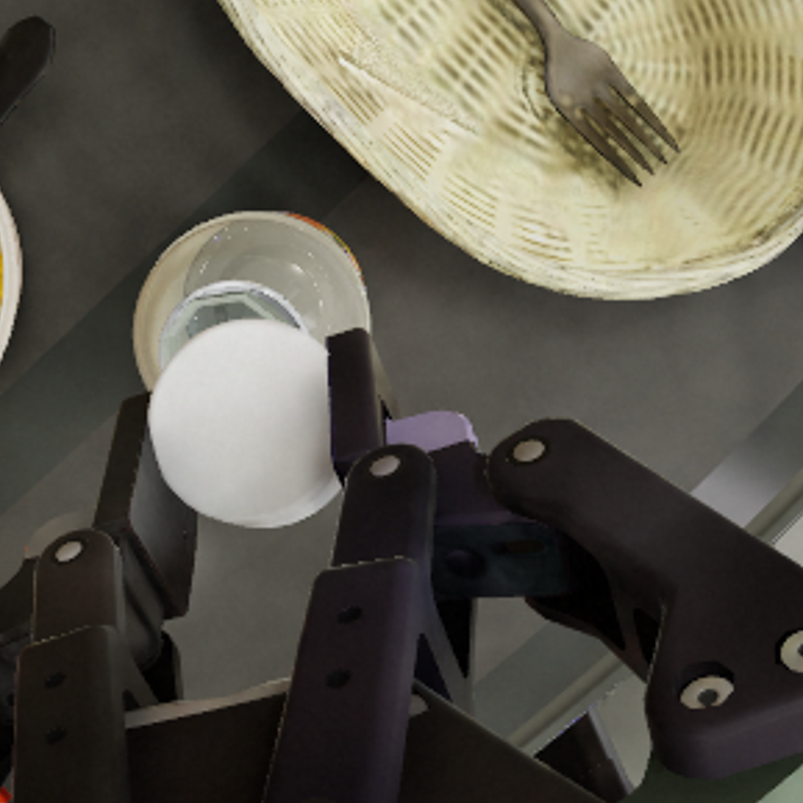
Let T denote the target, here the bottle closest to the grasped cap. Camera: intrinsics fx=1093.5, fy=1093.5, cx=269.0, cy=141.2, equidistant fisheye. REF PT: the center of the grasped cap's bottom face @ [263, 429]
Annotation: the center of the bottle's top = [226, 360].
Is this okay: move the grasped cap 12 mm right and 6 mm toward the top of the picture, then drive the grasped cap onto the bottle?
No. That move goes the wrong way. Swing the grasped cap's tail end 6 deg right and 19 deg toward the bottom of the picture, pivoting on its leading end. Move the grasped cap 12 mm left and 6 mm toward the top of the picture. Then guide it straight on.

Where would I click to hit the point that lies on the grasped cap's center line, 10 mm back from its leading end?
[251, 421]

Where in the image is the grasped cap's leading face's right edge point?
[362, 429]

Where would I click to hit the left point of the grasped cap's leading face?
[167, 428]

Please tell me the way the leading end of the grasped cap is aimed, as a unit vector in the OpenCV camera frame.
[0.19, 0.38, 0.91]

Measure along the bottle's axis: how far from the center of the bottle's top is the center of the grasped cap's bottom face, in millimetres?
Unclear when looking along the axis: about 20 to 44 mm. A side view would help.

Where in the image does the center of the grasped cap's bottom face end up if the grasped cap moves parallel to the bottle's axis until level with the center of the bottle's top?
[281, 390]

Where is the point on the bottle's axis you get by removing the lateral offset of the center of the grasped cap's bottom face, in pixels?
[196, 393]

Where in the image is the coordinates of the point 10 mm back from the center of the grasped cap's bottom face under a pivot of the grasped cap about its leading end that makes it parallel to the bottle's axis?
[257, 441]
